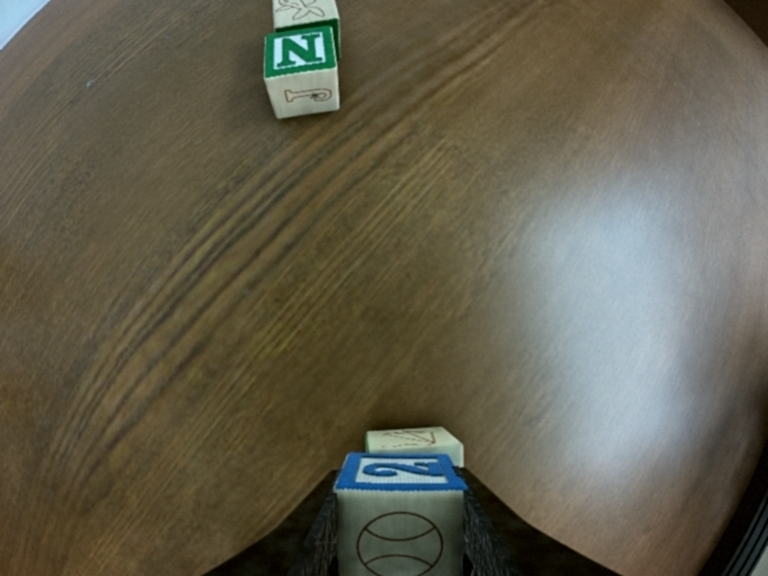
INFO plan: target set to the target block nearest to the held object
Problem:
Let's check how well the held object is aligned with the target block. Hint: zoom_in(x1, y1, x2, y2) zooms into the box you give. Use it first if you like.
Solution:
zoom_in(290, 356, 510, 576)
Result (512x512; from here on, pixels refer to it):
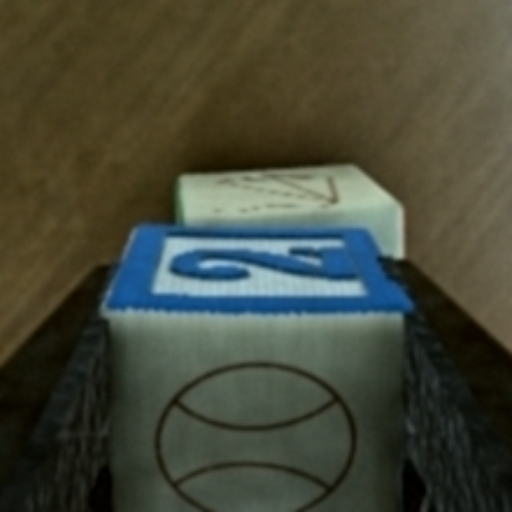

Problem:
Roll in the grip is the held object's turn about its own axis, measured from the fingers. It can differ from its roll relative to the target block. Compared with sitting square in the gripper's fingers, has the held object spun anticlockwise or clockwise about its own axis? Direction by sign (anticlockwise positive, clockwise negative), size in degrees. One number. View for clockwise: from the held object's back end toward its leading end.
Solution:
-2

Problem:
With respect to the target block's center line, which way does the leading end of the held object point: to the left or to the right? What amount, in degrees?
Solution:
right, 5°

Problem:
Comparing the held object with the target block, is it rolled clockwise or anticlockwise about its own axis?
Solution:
clockwise

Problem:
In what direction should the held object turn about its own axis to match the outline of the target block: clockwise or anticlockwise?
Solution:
anticlockwise
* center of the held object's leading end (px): (250, 331)
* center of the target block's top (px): (298, 318)
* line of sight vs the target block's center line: 23°
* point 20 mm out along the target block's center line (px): (326, 380)
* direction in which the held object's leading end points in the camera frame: [0.02, 0.17, 0.99]
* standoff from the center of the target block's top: 2.8 mm
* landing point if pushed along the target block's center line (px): (247, 324)
